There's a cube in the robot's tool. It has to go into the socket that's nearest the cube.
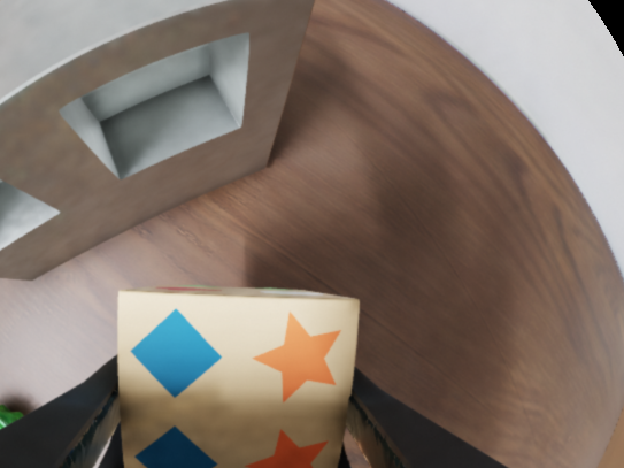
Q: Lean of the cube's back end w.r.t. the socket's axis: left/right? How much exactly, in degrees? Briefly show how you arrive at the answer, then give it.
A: Leading end at [237, 289]
50 mm back along its center line: [229, 453]
If it were straight, that would be at [306, 442]
The difference has a component of 76.0 px left
At about 3.35 px/mm, that's 76.0 / 3.35 = 22.7 mm
Its back end leans asin(22.7 / 50) = 27° that way, so its leading end points right
Final answer: 27° left
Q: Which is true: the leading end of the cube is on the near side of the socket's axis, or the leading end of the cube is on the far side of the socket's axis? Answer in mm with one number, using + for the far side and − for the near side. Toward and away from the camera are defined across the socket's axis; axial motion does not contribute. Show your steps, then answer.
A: Leading end at [237, 289], socket at [170, 116]
Gap along the axis ≈ 54.8 mm
Pushed straight in, it lands at [161, 125]
Its miss has a component of 3.9 px to the far side
Scale that way ≈ 1.73 px/mm
Offset = 3.9 / 1.73 = 2.3 mm
Final answer: 2.3
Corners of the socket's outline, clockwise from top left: [55, 110], [251, 30], [242, 127], [120, 180]
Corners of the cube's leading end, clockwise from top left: [117, 288], [165, 283], [304, 288], [361, 297]
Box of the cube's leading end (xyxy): [117, 283, 361, 297]
